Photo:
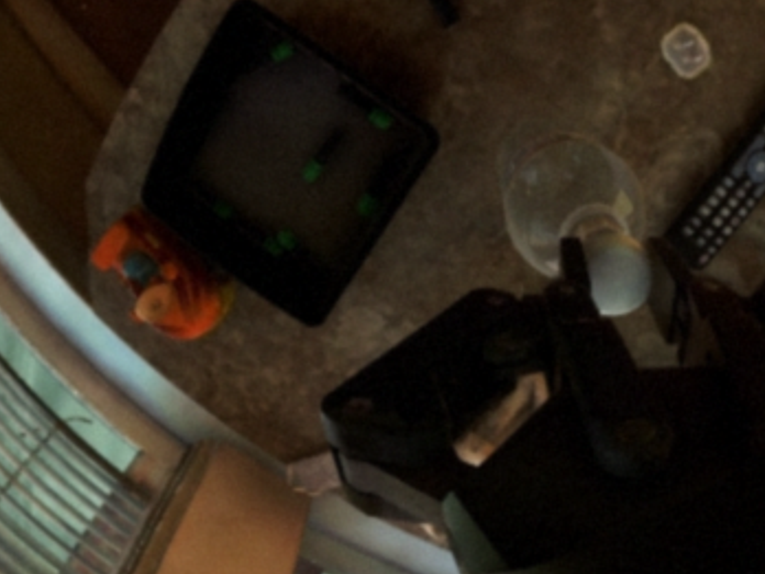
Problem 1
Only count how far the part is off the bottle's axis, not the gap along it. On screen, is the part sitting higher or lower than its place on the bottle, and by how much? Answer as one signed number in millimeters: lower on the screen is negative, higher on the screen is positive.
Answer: -3.5 mm

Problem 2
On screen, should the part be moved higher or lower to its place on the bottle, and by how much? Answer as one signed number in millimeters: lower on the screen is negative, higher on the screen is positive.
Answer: +3.5 mm
